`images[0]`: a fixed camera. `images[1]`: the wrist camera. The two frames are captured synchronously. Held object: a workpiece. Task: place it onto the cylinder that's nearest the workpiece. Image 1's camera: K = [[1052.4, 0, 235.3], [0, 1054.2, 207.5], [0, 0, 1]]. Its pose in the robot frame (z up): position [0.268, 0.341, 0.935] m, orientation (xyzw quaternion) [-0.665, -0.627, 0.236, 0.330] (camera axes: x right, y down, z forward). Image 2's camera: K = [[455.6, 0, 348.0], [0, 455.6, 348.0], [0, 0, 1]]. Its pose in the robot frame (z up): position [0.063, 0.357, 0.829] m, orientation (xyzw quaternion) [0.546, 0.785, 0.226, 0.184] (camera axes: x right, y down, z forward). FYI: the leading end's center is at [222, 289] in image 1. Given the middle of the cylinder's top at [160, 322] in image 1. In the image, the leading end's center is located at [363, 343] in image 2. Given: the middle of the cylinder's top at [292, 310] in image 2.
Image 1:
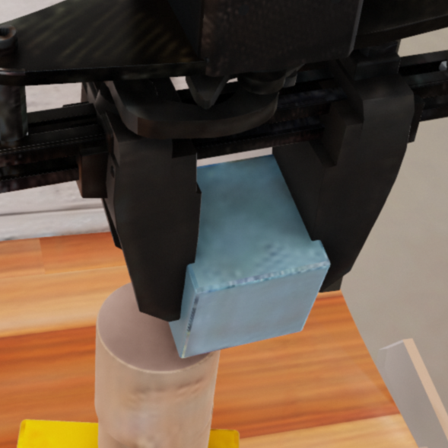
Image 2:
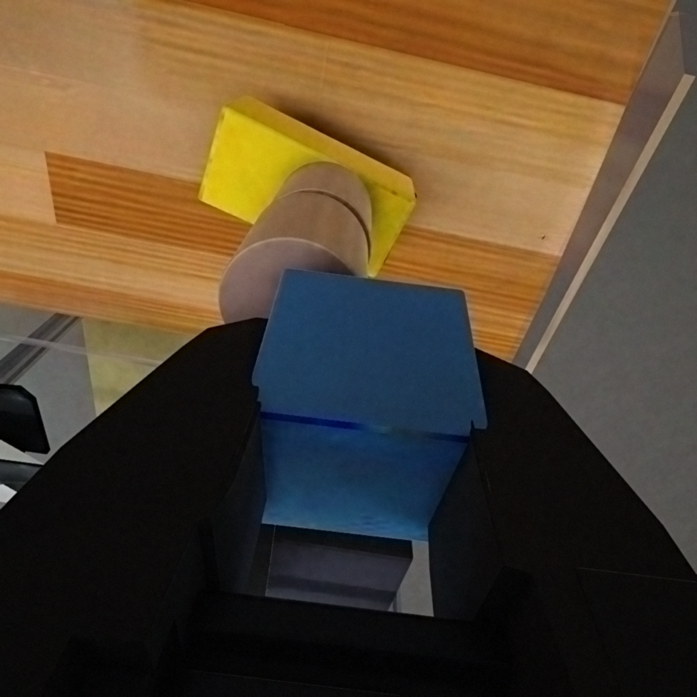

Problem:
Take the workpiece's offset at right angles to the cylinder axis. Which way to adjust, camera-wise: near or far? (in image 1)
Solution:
Near.

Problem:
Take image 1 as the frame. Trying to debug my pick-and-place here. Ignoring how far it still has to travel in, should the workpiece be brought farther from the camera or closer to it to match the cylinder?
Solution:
Closer

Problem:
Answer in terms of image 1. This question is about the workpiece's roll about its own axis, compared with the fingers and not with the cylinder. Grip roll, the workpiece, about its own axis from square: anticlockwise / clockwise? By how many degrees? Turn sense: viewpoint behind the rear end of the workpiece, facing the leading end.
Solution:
clockwise, 1°

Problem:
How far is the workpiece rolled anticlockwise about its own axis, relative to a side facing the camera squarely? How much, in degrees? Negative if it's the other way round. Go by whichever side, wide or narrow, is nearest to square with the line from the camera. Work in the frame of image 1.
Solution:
30

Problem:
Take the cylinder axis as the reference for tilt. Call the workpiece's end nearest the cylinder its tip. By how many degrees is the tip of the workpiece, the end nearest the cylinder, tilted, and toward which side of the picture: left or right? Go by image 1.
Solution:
3° to the left

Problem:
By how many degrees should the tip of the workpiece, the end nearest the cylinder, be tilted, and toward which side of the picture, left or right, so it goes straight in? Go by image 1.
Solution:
3° to the right

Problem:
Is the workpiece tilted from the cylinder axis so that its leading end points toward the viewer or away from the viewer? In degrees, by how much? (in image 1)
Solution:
away, 11°

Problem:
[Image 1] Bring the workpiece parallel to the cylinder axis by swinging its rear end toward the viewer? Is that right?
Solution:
no

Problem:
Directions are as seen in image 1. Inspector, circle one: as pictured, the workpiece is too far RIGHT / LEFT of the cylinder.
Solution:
Right

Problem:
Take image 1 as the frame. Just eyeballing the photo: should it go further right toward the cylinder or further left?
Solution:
It should go further left.

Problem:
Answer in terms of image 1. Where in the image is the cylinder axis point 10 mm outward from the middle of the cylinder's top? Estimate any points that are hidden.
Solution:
[162, 292]

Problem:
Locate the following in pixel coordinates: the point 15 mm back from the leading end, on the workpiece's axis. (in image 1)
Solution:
[231, 253]

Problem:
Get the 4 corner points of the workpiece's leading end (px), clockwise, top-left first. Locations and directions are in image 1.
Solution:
[143, 246], [260, 225], [303, 333], [179, 360]

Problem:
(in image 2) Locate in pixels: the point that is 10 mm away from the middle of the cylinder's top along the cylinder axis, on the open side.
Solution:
[283, 338]

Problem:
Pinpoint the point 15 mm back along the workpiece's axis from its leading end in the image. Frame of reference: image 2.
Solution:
[357, 410]

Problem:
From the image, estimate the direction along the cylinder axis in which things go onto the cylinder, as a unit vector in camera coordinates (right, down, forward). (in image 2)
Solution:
[0.04, -0.56, 0.83]

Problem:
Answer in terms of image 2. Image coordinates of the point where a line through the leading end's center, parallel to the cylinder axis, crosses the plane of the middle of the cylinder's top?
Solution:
[363, 321]

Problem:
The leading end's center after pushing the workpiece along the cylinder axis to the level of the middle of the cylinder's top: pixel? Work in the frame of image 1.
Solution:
[219, 312]
